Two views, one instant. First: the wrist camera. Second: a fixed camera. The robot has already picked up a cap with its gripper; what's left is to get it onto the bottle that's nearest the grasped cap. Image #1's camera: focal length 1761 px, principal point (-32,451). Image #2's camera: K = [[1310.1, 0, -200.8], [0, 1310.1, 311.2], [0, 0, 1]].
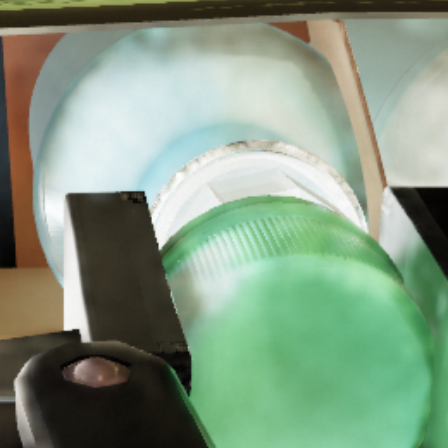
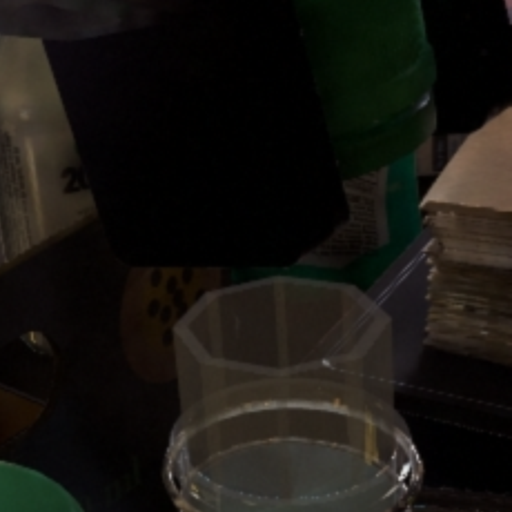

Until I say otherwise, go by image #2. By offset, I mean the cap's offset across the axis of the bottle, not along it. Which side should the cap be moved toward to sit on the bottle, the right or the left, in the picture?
left
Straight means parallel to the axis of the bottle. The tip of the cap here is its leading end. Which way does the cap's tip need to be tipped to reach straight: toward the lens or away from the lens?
Away from the lens, by 3.2°.
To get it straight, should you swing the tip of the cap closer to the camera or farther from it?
farther
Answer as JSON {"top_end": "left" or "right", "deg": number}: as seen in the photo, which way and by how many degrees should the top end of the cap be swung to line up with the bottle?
{"top_end": "right", "deg": 7.3}
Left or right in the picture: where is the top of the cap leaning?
Left
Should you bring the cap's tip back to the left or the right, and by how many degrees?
The left, 7.3°
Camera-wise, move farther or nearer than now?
Nearer
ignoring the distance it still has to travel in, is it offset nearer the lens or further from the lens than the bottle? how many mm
further from the lens, 3.1 mm
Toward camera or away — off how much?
3.1 mm away from the camera.
